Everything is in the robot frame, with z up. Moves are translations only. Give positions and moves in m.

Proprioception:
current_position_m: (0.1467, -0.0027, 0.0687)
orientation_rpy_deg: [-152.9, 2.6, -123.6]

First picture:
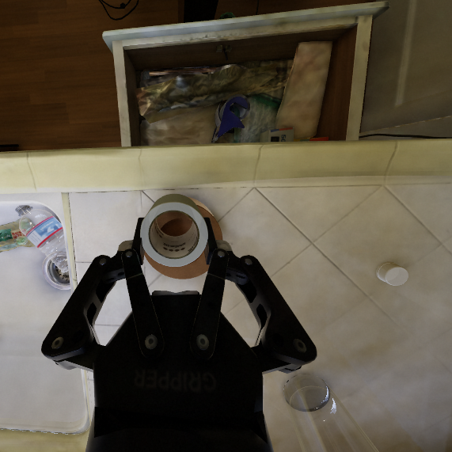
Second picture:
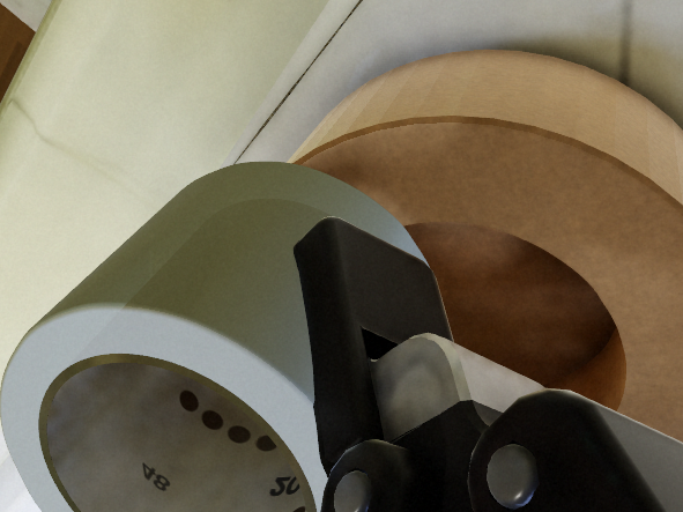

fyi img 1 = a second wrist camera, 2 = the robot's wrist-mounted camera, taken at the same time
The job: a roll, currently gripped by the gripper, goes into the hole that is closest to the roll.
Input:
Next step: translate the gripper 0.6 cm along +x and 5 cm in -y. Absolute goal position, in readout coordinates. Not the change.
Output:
(0.1527, -0.0527, 0.0687)
